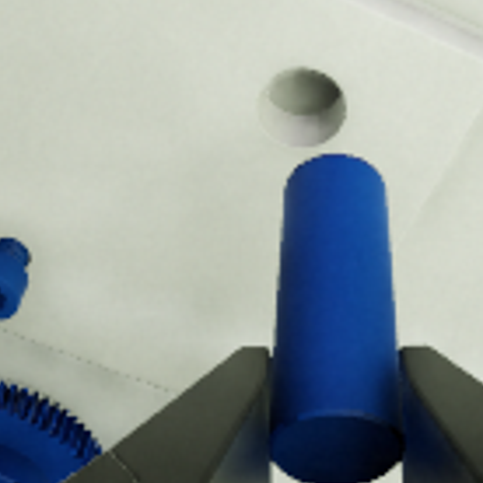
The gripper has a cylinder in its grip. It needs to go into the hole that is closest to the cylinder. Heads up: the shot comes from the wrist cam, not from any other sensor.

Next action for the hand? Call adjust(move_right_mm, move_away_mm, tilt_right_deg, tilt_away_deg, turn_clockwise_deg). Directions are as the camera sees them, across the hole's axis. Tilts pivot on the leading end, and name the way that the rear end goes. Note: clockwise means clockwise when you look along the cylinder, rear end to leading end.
adjust(-6.3, 1.8, 0, -6, 0)

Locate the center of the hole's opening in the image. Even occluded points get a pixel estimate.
[301, 109]

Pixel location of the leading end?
[335, 192]

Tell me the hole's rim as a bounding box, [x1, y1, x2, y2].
[256, 68, 345, 148]

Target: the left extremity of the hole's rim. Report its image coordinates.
[256, 107]

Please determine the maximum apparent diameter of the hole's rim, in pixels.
89

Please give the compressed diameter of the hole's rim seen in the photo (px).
79

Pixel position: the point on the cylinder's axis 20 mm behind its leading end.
[335, 281]

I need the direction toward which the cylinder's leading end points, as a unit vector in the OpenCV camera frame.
[-0.02, -0.59, 0.81]

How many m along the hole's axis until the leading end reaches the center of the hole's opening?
0.0323 m

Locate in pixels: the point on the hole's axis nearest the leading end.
[294, 201]

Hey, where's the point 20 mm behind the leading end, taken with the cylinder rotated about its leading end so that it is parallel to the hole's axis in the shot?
[335, 269]

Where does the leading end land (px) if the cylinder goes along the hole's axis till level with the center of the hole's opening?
[335, 101]
